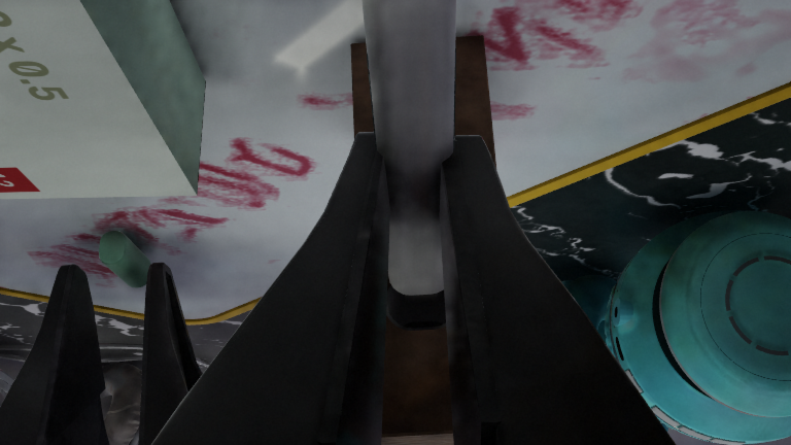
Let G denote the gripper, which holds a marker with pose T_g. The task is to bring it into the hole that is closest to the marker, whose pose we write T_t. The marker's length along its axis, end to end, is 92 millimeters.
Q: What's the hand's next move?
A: Swing the marker's rear end 12° to the near side, pivoting on its leading end. Move the marker 5.3 mm to the near side. Then guide it straight in.

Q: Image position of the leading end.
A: (420, 276)

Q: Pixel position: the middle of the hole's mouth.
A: (422, 302)

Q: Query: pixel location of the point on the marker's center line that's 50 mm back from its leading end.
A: (414, 130)

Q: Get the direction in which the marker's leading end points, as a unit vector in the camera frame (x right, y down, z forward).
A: [0.04, 0.54, 0.84]

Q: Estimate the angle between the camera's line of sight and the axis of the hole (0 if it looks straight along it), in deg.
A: 16°

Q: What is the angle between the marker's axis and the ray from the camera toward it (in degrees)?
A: 29°

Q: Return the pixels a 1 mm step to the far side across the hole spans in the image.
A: 4.6

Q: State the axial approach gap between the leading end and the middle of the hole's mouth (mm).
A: 1.2 mm

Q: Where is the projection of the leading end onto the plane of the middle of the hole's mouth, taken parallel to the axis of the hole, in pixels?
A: (420, 278)

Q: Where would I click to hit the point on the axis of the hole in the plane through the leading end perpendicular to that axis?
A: (422, 300)

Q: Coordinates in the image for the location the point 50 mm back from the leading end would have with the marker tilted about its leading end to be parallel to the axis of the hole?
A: (416, 182)

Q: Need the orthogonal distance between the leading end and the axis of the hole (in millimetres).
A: 5.3 mm
